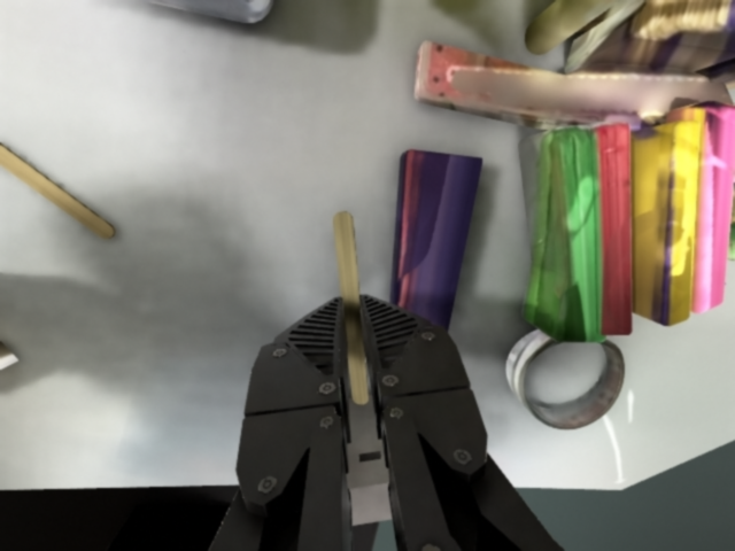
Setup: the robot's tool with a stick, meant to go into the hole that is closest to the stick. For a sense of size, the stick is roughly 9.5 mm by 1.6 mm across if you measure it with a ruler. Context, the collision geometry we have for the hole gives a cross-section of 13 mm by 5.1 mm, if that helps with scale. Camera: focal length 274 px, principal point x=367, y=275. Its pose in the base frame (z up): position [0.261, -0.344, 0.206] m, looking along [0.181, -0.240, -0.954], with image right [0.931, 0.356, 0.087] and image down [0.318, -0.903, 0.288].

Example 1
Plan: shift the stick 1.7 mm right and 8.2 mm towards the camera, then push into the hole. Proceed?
Not yet. Twist the stick 14 degrees counterclockwise, as seen from its tail end. Then make that move, and guide it straight in.
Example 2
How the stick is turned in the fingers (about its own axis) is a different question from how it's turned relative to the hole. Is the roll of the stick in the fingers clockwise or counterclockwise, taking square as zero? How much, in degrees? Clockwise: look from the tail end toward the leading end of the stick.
clockwise, 14 degrees
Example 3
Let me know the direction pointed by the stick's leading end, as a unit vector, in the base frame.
[0.42, -0.91, -0.01]
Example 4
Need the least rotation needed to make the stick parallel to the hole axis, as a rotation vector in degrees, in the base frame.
[-1, 0, 1]
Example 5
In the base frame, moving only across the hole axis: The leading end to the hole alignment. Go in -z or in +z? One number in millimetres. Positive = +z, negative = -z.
8.2
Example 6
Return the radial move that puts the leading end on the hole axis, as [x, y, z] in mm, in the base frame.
[1.6, 0.8, 8.2]
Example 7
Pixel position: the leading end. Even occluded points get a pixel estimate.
x=361, y=403
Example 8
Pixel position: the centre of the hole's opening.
x=370, y=456
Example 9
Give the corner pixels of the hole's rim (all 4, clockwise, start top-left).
x=358, y=454, x=380, y=450, x=381, y=458, x=359, y=462
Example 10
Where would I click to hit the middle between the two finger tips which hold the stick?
x=353, y=320
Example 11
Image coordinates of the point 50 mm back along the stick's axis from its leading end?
x=353, y=327
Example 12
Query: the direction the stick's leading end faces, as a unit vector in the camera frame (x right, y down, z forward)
[0.07, 0.95, 0.31]
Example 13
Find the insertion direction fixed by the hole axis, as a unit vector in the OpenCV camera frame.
[0.09, 0.95, 0.30]
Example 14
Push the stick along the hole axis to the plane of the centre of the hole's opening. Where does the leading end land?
x=365, y=444
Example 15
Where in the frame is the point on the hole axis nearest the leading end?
x=365, y=413
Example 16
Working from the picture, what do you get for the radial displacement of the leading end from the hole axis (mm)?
8.4 mm
